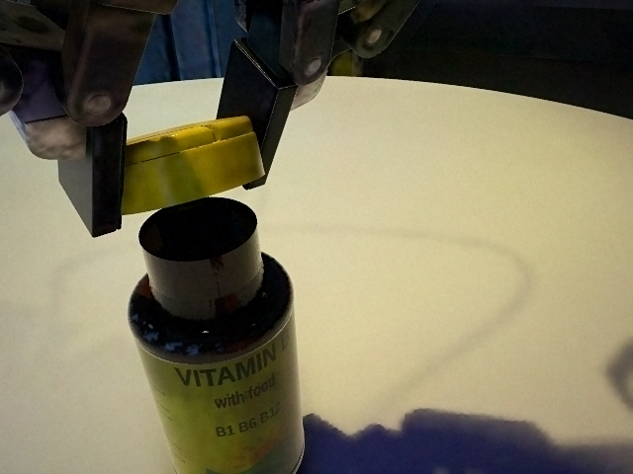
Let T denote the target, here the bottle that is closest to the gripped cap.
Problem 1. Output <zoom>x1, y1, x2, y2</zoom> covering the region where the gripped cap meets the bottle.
<zoom>60, 100, 300, 340</zoom>
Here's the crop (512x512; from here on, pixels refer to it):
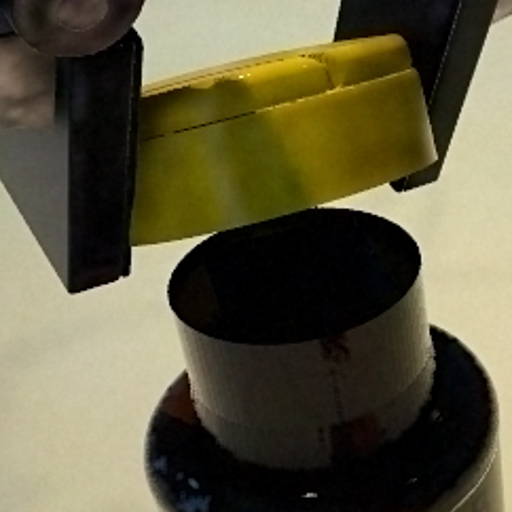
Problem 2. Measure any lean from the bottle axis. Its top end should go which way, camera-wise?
Toward the camera.
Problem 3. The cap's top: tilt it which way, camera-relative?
Toward the camera.
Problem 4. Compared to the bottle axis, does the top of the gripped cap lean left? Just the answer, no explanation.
Yes
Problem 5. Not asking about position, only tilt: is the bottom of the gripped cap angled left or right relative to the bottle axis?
Right
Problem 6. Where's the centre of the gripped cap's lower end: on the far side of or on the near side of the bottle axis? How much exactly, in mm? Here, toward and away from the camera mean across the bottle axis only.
0 mm
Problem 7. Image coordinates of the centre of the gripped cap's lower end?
(283, 197)
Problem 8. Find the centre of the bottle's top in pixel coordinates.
(296, 269)
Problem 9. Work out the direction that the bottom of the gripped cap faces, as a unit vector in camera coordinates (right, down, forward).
[0.24, 0.94, 0.23]
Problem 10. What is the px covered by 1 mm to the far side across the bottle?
4.1
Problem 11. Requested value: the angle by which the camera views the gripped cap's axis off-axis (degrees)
85
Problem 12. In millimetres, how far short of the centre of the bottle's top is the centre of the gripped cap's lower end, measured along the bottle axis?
10 mm
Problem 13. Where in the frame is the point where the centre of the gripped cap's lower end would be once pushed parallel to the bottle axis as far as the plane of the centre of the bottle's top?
(296, 268)
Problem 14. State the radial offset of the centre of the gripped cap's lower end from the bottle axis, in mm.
0
